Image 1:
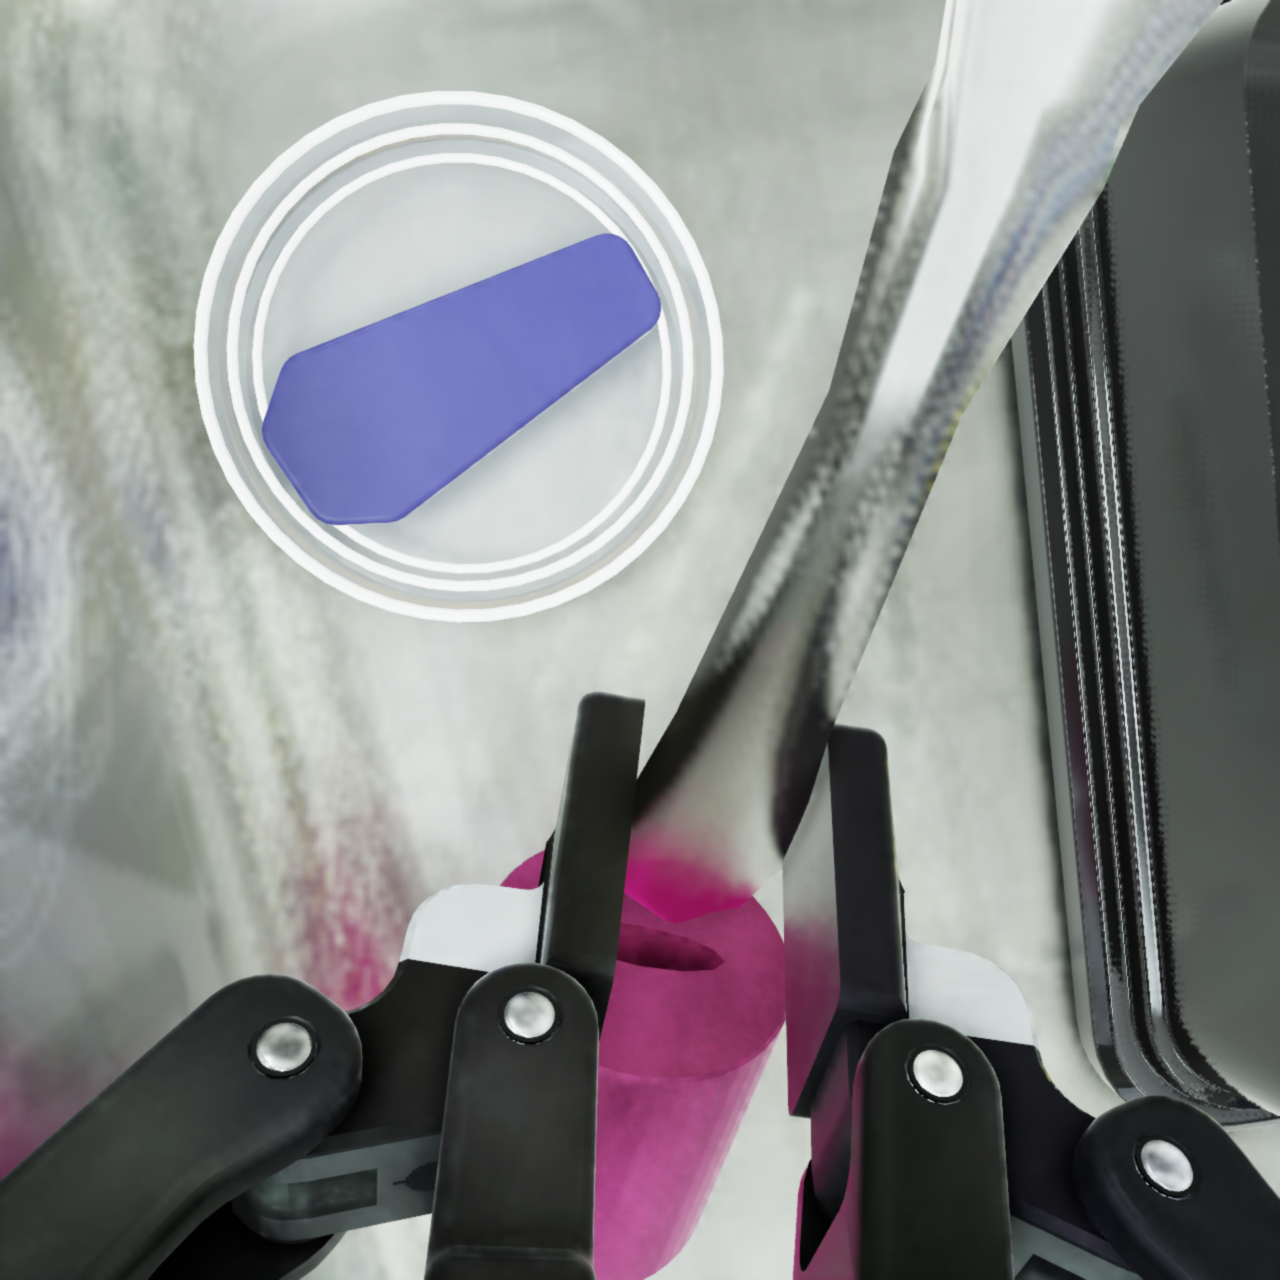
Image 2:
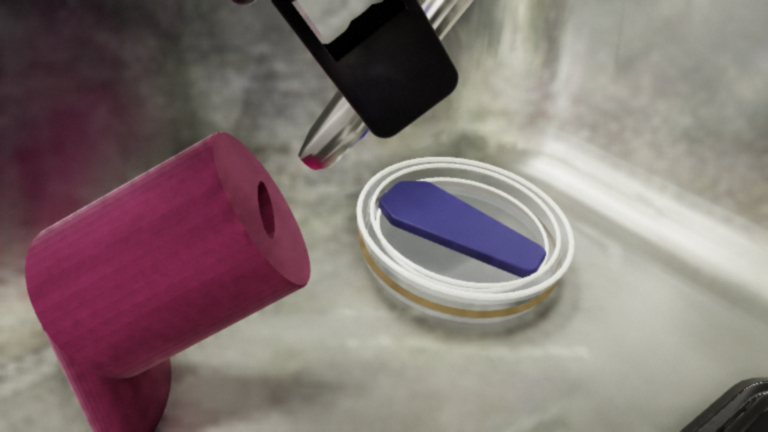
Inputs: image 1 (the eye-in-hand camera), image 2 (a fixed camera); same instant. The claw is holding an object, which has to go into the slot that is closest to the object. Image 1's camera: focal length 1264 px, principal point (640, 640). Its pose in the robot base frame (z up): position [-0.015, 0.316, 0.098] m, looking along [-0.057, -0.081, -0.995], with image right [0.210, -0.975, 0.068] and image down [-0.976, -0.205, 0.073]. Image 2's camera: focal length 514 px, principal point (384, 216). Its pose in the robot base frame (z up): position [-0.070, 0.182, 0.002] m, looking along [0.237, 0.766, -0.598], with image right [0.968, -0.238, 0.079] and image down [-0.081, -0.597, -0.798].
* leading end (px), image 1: (674, 901)
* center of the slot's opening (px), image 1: (641, 945)
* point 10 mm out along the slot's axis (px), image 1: (656, 896)
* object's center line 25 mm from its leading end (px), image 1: (712, 816)
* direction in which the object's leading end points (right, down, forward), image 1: [-0.16, 0.56, 0.81]
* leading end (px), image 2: (307, 161)
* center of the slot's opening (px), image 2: (266, 208)
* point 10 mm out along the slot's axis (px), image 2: (299, 190)
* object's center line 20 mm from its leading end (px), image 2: (360, 100)
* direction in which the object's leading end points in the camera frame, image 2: [-0.66, 0.69, 0.29]
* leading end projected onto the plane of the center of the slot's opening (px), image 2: (251, 192)
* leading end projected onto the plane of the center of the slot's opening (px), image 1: (647, 983)
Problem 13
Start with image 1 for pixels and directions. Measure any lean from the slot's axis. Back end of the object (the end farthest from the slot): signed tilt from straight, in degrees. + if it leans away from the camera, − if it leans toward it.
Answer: -21°
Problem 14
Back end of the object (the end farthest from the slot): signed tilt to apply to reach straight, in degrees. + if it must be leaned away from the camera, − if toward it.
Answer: 21°
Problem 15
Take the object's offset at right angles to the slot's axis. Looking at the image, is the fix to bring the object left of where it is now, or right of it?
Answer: The fix is to bring it left.
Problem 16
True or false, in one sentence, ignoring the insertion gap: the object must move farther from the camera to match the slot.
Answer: True, it must move farther from the camera.
